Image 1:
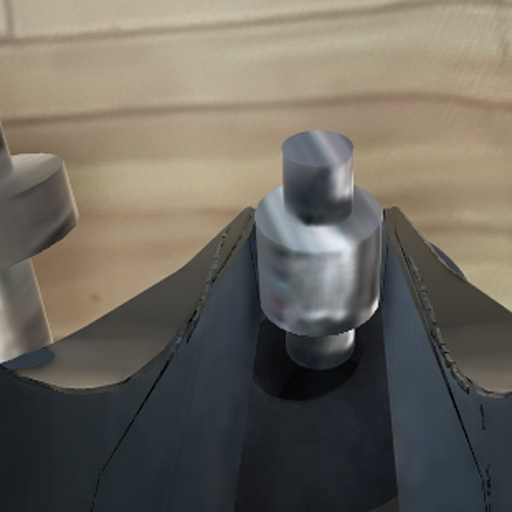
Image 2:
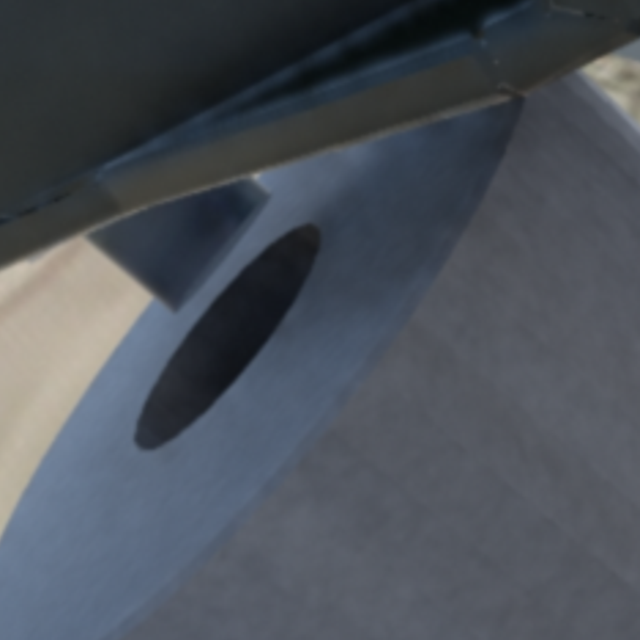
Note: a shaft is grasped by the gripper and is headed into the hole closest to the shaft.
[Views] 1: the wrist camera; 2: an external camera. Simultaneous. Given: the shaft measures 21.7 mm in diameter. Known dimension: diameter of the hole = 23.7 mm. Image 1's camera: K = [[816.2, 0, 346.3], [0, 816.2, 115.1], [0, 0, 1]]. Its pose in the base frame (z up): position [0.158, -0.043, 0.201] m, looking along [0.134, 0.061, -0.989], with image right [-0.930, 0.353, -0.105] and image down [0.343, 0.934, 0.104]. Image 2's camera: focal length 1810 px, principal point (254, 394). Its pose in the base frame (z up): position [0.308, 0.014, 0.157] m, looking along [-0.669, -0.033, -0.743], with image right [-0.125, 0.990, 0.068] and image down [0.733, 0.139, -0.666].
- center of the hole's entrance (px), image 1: (305, 346)
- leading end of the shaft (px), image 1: (320, 344)
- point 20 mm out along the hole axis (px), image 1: (281, 281)
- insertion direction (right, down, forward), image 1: [0.19, 0.77, 0.61]
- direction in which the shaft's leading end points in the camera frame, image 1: [0.00, 0.88, 0.47]
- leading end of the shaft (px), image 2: (223, 253)
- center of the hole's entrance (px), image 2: (225, 335)
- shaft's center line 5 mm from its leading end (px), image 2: (176, 215)
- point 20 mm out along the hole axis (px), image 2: (38, 183)
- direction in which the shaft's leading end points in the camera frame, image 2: [0.77, 0.64, 0.00]
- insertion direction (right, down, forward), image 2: [0.75, 0.60, 0.27]
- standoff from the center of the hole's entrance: 4.5 mm
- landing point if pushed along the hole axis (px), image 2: (263, 287)
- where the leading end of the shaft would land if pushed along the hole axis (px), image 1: (325, 358)
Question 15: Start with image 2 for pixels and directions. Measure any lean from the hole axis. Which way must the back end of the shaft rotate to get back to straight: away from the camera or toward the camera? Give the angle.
Toward the camera, 16°
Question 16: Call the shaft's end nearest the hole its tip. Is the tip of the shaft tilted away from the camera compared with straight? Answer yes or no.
no
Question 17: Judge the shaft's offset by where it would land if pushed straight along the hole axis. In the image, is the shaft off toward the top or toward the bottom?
Top
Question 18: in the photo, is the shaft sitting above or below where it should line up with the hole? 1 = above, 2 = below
1
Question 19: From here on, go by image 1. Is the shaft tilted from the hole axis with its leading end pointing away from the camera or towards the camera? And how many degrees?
towards, 7 deg
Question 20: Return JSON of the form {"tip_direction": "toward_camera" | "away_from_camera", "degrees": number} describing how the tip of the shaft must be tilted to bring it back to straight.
{"tip_direction": "away_from_camera", "degrees": 7}
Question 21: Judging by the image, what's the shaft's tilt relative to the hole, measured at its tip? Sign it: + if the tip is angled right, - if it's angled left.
-14°
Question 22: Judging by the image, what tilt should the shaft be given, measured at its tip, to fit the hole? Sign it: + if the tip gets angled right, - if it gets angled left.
14°
